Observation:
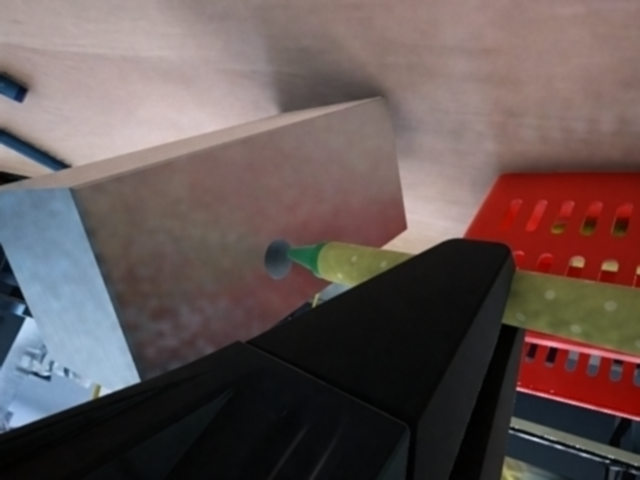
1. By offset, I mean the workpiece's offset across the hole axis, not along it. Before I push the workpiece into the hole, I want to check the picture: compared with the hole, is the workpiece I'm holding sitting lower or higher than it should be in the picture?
higher

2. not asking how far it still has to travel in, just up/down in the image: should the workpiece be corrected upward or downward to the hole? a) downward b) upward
a

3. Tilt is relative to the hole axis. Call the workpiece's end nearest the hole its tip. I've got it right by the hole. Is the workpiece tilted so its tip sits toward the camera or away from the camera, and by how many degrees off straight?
Tip away from the camera, 7.8°

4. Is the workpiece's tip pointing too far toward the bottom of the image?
No
